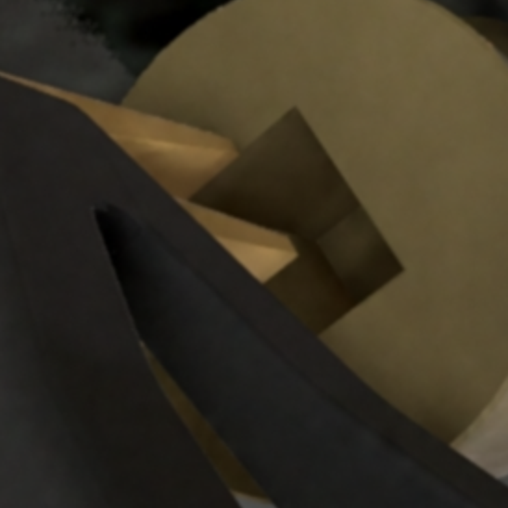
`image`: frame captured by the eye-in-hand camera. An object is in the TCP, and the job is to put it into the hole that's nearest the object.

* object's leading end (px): [226, 225]
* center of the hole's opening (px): [286, 234]
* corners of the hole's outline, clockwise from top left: [180, 202], [295, 104], [405, 270], [276, 367]
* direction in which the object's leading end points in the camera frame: [0.57, 0.11, 0.81]
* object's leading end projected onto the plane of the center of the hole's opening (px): [232, 227]
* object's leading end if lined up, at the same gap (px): [280, 232]
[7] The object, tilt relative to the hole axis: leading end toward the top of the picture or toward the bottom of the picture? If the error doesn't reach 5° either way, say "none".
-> none
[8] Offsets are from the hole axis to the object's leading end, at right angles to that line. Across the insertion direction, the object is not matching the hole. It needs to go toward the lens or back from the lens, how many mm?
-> Toward the lens, 6.3 mm.
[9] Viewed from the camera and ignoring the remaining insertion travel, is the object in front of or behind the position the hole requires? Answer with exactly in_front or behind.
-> behind
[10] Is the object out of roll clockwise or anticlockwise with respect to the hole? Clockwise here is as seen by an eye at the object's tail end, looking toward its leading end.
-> clockwise
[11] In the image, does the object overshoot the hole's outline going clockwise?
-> Yes.
